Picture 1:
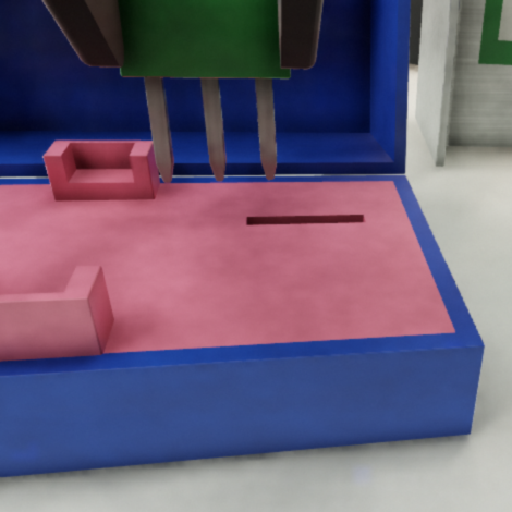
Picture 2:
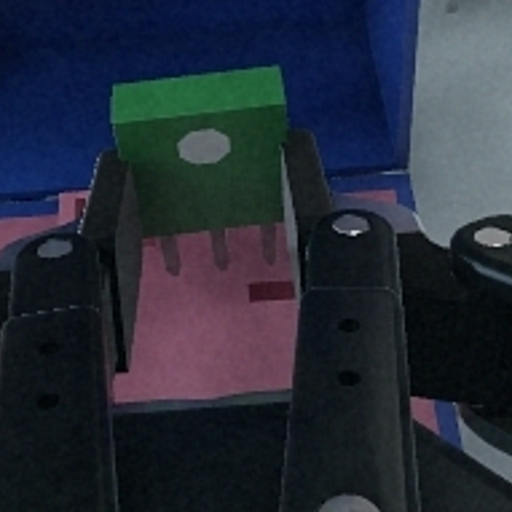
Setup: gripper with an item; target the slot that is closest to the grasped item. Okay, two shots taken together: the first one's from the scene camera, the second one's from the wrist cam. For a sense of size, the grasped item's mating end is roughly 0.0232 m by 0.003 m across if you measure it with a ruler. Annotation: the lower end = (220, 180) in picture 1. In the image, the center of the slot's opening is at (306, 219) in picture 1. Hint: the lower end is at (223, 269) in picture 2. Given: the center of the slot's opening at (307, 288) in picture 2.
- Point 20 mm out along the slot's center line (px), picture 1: (304, 126)
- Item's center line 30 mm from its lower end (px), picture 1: (203, 18)
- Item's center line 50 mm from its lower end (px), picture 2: (199, 108)
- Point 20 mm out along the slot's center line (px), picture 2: (306, 249)
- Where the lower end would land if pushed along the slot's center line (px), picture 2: (225, 283)
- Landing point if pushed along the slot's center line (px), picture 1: (223, 216)
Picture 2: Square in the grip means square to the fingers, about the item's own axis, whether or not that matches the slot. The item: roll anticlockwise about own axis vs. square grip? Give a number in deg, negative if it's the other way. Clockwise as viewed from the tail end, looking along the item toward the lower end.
2
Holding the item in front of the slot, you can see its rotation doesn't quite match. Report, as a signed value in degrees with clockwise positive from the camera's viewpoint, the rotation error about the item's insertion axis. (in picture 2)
-3 degrees
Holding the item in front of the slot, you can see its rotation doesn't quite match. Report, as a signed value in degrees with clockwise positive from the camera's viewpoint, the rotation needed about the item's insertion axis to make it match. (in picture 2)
+3 degrees
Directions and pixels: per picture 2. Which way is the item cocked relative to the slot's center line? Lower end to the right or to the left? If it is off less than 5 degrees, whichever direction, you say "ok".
ok
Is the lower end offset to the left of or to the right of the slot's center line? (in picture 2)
Left
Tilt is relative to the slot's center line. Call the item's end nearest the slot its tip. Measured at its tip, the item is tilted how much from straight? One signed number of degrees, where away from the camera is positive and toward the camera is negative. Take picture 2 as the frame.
-10°
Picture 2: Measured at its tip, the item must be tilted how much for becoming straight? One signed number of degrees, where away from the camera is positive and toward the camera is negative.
+10°
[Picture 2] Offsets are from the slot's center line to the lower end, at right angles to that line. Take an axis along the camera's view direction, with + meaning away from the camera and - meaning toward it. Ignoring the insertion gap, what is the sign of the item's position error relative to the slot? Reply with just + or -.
+
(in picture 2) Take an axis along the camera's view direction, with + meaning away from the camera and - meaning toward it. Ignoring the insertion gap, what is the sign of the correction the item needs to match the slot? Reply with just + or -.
-
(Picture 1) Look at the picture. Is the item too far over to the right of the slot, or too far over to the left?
left
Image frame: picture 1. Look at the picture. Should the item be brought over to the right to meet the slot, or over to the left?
right
